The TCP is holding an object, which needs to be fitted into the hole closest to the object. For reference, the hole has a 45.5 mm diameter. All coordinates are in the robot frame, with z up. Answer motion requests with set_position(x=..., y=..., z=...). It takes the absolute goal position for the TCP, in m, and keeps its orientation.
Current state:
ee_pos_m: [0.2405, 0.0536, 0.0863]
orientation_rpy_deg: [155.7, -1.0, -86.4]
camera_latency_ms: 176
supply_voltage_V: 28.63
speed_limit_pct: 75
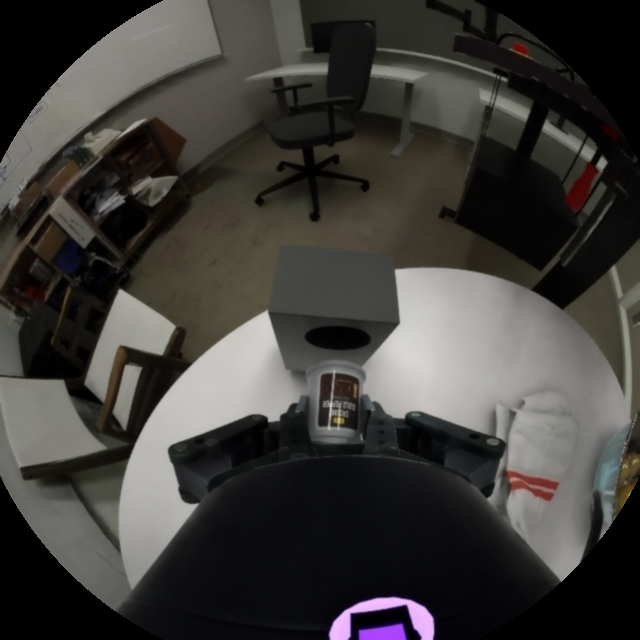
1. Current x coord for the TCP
0.2405 m
